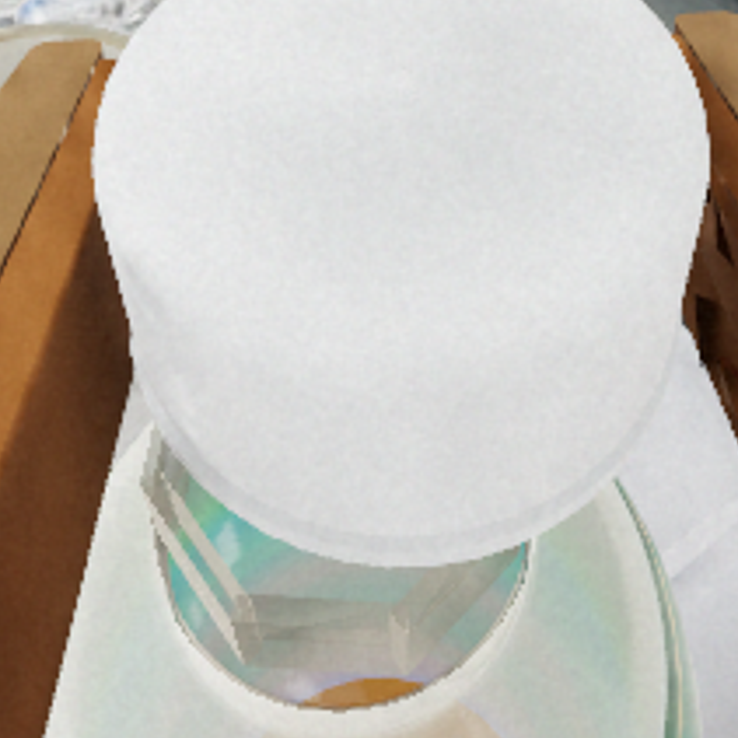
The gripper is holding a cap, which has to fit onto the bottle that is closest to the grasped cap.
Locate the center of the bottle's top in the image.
(338, 415)

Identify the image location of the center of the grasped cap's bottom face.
(402, 276)

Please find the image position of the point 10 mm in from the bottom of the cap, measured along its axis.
(400, 164)

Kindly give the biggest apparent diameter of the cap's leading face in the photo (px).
542

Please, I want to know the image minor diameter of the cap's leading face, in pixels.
490

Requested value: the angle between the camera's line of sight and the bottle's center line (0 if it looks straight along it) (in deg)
26

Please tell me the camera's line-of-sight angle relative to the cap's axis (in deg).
33

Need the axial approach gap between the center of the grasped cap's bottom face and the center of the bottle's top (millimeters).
13

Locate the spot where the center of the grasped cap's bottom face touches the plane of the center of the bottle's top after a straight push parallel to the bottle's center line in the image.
(403, 389)

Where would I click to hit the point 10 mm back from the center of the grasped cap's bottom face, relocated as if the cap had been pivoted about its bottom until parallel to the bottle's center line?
(402, 165)

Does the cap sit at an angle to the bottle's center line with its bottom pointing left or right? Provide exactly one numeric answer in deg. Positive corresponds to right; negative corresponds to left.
1

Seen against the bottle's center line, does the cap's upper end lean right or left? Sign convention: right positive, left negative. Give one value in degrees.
-1

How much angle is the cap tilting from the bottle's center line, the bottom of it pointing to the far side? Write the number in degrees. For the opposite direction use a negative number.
0

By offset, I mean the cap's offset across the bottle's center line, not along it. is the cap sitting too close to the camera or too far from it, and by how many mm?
too far from the camera, 1 mm
